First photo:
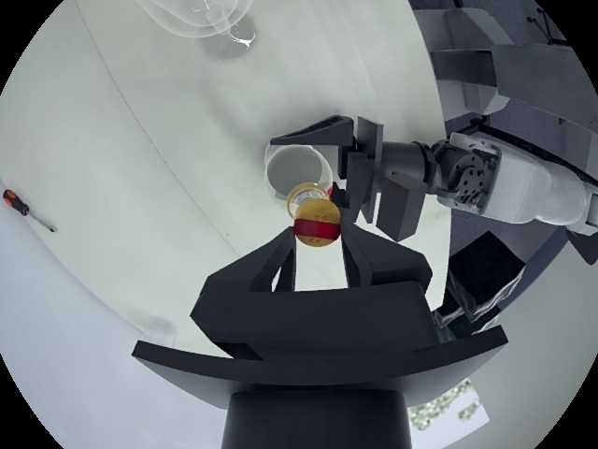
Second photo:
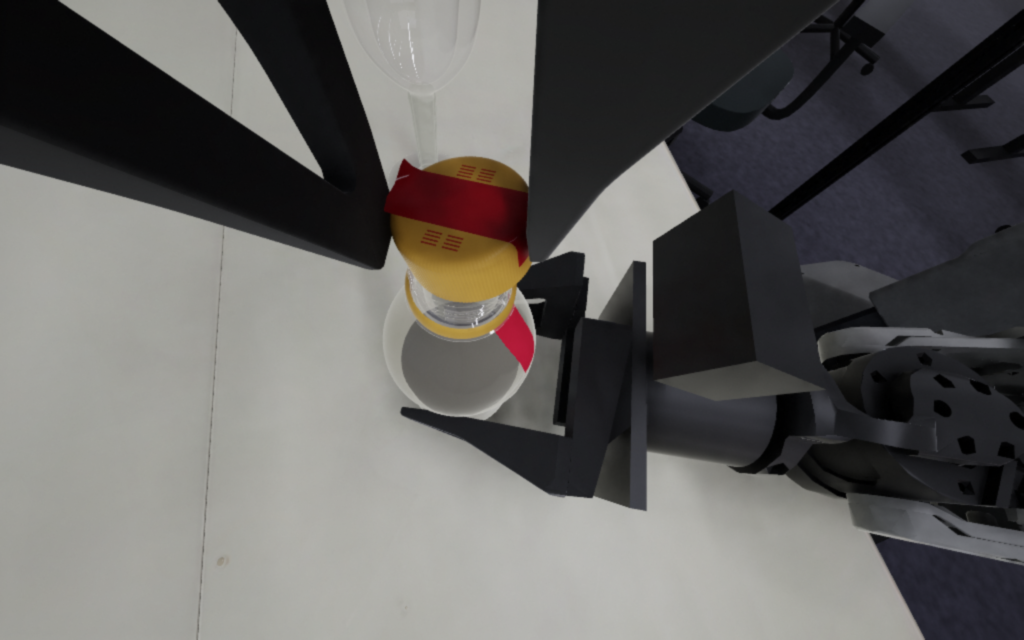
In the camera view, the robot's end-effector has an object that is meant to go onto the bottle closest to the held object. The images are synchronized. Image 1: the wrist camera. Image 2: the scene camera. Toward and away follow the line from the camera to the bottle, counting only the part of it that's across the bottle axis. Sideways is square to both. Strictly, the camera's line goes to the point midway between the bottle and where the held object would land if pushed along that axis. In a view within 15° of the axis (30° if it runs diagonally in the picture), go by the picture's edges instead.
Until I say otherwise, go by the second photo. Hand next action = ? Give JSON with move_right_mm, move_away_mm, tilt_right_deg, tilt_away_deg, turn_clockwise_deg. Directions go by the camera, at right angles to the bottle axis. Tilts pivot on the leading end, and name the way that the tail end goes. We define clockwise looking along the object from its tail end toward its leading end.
{"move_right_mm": -2.2, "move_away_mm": -0.1, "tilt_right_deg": 13, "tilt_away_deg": -2, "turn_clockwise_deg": 0}
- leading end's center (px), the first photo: (317, 218)
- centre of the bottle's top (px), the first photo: (312, 214)
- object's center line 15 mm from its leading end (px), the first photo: (317, 231)
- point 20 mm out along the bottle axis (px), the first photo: (319, 231)
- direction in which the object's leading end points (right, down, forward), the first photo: [0.06, -0.56, 0.82]
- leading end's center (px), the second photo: (471, 245)
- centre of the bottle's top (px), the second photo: (462, 258)
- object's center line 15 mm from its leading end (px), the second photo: (457, 197)
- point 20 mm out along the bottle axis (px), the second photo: (463, 200)
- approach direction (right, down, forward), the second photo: [-0.15, 0.38, 0.91]
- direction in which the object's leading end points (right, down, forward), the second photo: [0.07, 0.40, 0.91]
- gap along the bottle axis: 6 mm
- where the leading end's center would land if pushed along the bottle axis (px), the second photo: (471, 258)
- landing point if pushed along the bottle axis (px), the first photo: (315, 213)
